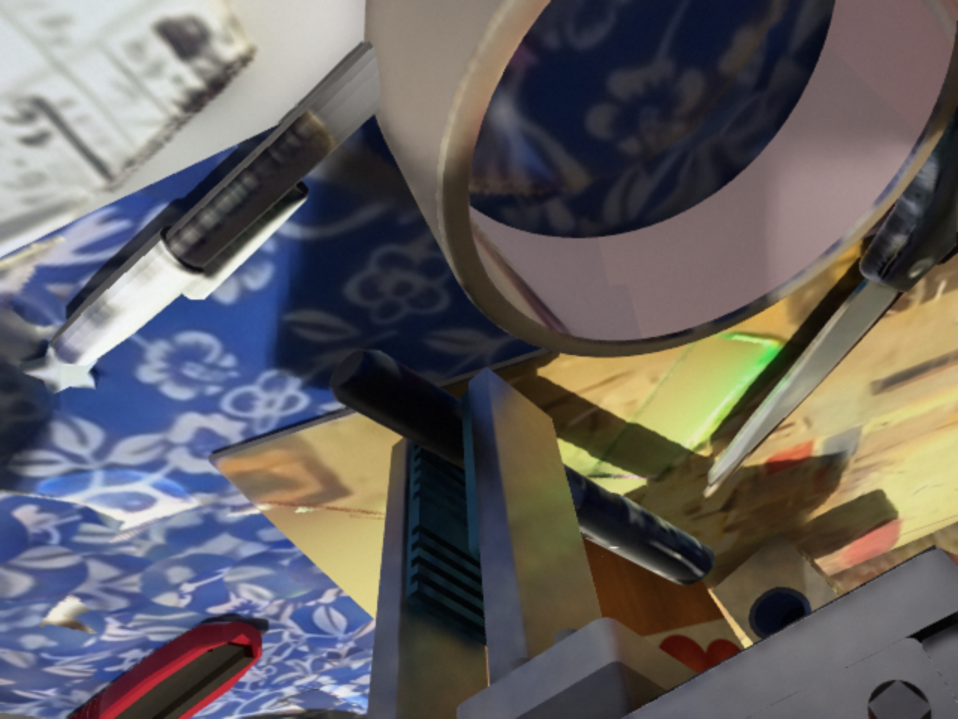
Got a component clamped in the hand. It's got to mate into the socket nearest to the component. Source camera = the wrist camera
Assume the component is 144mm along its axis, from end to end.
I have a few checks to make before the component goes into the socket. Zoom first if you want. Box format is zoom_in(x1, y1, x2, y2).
zoom_in(560, 379, 900, 719)
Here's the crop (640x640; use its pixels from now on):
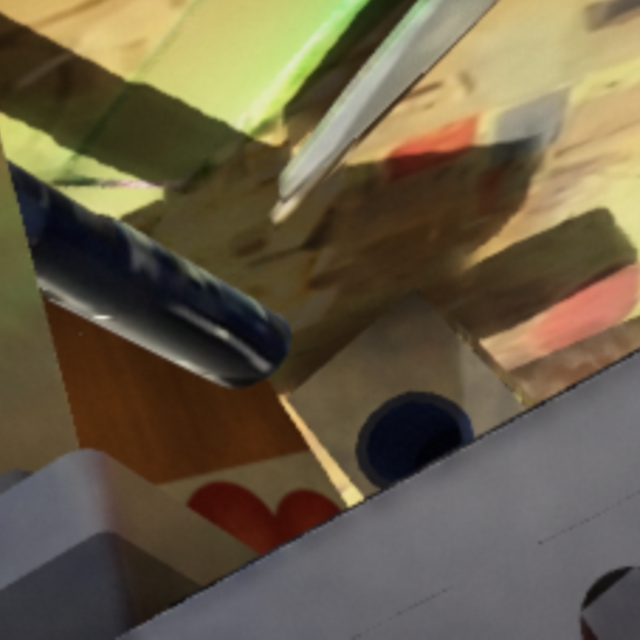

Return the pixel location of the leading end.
(254, 352)

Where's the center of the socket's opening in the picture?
(413, 443)

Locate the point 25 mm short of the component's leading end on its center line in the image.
(176, 307)

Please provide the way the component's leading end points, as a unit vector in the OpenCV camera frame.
[0.67, 0.45, 0.59]

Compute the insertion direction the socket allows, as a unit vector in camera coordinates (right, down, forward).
[0.60, 0.42, 0.69]

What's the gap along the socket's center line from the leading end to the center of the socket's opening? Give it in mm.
78.7 mm

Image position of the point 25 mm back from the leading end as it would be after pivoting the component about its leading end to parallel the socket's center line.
(193, 316)

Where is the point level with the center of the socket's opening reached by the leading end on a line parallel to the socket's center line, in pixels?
(401, 436)

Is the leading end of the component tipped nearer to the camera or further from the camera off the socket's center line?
Nearer

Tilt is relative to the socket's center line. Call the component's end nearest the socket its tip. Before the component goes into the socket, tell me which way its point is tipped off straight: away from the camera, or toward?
Toward

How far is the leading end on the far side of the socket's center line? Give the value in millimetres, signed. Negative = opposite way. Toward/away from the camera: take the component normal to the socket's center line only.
2.6
